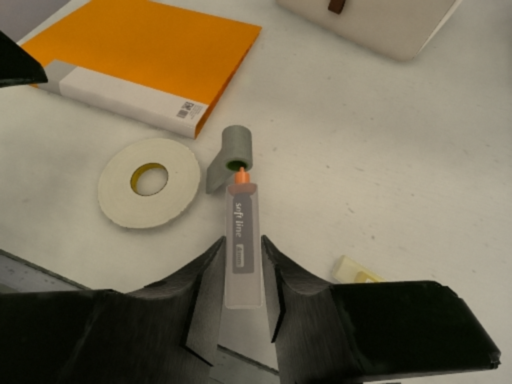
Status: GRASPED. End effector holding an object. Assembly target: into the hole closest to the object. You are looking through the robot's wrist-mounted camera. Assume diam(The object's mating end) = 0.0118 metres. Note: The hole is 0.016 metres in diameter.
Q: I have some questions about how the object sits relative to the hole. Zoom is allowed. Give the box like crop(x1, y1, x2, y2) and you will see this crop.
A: crop(180, 120, 280, 220)
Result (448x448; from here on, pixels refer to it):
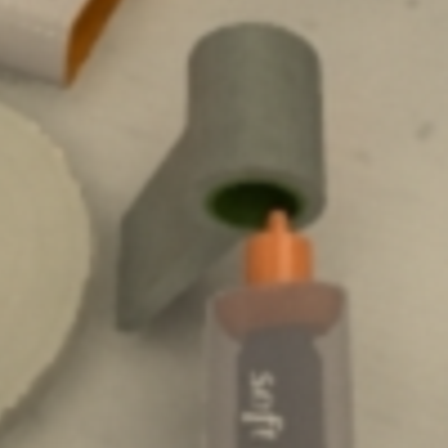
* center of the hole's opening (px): (255, 205)
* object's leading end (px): (277, 211)
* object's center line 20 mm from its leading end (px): (279, 316)
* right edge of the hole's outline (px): (299, 205)
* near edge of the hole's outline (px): (254, 182)
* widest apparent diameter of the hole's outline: 86 px
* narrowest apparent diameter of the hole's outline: 44 px
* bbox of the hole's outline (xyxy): [212, 182, 298, 226]
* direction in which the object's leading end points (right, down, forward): [-0.04, -0.94, 0.35]
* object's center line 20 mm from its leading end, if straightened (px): (279, 314)
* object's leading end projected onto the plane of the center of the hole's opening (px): (277, 189)
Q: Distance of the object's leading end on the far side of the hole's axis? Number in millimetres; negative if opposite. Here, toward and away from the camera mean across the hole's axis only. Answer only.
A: -6
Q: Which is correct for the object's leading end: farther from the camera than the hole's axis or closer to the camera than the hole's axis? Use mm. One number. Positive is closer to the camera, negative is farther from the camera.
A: 6
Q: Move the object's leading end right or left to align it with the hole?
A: left
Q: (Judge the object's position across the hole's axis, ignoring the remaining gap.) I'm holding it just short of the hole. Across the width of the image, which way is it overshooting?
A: To the right.
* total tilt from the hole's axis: 2°
